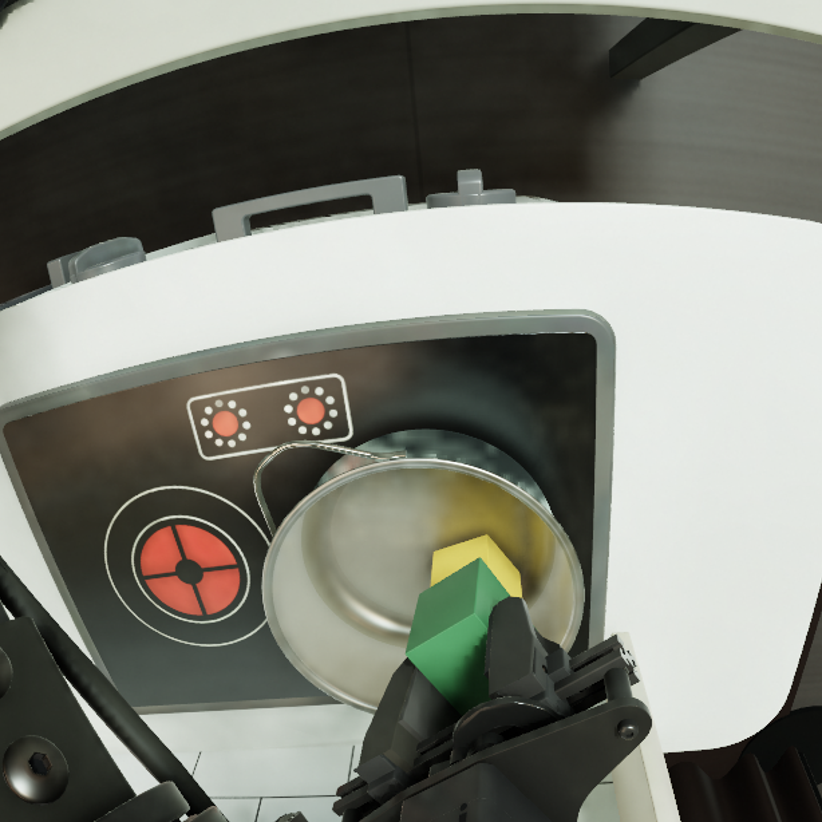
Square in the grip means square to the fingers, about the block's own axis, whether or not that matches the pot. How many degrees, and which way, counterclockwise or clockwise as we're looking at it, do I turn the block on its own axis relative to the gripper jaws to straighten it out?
1.7 degrees counterclockwise
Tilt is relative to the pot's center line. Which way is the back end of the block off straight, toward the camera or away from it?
Toward the camera, by 4.8°.
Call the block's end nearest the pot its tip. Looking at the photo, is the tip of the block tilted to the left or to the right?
To the right.
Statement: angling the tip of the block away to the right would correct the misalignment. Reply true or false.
false
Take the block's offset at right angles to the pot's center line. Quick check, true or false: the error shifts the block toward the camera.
True
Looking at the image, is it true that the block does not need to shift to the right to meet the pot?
Yes
